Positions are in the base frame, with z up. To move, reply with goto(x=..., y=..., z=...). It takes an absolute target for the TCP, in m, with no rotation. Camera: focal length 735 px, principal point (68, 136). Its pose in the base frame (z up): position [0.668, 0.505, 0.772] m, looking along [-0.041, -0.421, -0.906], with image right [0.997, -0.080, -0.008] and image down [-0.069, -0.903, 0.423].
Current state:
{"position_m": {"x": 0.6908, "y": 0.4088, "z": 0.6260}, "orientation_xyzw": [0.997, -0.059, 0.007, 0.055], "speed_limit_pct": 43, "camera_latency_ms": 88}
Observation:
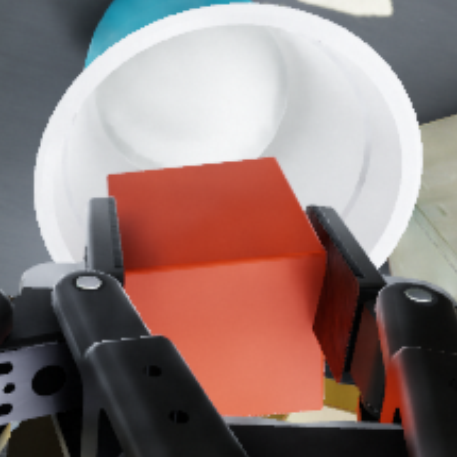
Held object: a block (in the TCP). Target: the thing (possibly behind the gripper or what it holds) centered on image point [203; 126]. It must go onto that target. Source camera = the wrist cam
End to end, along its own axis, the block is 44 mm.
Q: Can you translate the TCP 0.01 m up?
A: goto(x=0.6908, y=0.4088, z=0.6360)
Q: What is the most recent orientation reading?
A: [0.997, -0.059, 0.007, 0.055]
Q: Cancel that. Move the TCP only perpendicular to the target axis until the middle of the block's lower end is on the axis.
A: goto(x=0.6997, y=0.4217, z=0.6260)
